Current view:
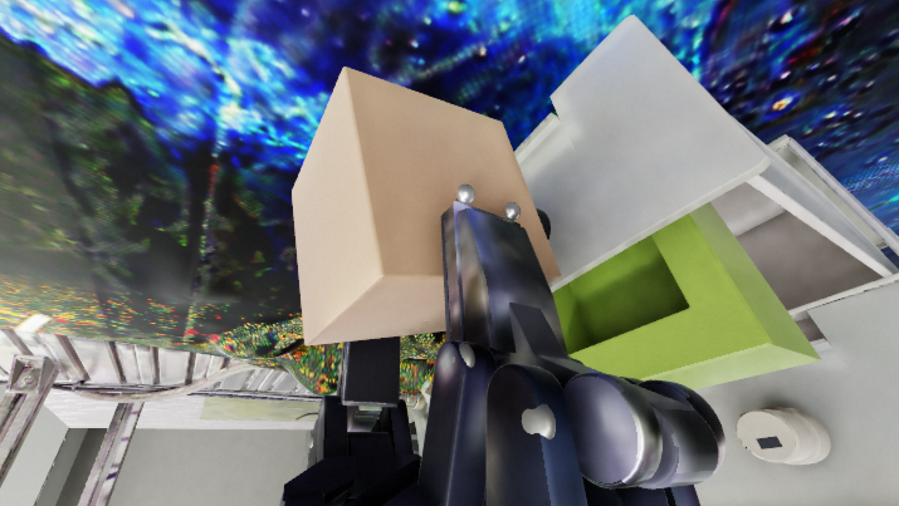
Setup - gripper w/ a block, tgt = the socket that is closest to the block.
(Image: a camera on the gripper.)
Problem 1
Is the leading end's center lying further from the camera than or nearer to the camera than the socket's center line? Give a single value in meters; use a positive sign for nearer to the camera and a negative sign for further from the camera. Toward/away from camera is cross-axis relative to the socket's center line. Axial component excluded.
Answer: -0.0004
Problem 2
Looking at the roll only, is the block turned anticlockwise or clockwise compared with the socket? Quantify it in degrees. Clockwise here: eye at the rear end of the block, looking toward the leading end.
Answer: Clockwise, 5°
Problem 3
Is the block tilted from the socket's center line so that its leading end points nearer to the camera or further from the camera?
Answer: Further
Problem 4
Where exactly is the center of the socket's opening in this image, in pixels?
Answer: x=591, y=274
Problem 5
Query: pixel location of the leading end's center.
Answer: x=473, y=234
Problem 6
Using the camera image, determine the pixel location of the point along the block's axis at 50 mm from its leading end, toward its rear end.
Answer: x=350, y=223
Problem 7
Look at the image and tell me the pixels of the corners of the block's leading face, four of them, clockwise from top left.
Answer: x=502, y=121, x=563, y=277, x=449, y=331, x=419, y=208
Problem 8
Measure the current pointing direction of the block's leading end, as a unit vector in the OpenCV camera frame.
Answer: [0.83, 0.03, 0.56]
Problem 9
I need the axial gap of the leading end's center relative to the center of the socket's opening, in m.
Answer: 0.0711 m
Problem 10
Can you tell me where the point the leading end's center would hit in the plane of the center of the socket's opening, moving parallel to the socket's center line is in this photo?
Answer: x=591, y=274
